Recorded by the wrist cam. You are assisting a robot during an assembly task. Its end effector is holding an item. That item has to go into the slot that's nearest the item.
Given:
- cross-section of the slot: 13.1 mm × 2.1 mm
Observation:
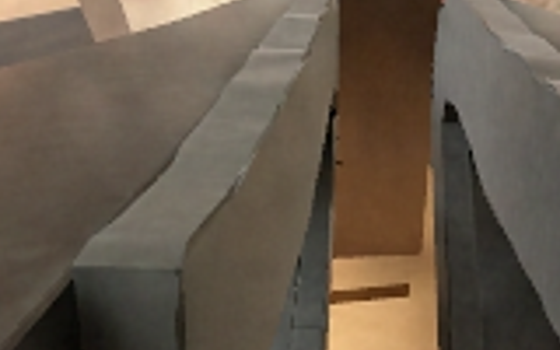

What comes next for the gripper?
Tilt the item's rear end 10° to the left and 7° away from the viewer, pivoting on its leading end. Roll it 4° clockwise, as seen from its rear end. Shift the item 3.5 mm to the left and 2.5 mm toward the viewer. Then slide it straight in.

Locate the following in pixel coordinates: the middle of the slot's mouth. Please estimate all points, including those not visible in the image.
(359, 294)

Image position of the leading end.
(375, 253)

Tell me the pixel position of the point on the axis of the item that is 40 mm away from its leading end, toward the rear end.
(381, 13)

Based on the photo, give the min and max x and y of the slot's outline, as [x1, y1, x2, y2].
[310, 283, 409, 306]

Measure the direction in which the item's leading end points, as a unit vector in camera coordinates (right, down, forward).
[-0.04, 0.66, 0.75]

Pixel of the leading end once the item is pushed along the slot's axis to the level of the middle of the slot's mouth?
(380, 272)

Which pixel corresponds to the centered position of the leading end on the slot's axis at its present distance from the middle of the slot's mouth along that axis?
(353, 276)

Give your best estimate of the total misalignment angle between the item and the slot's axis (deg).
12°
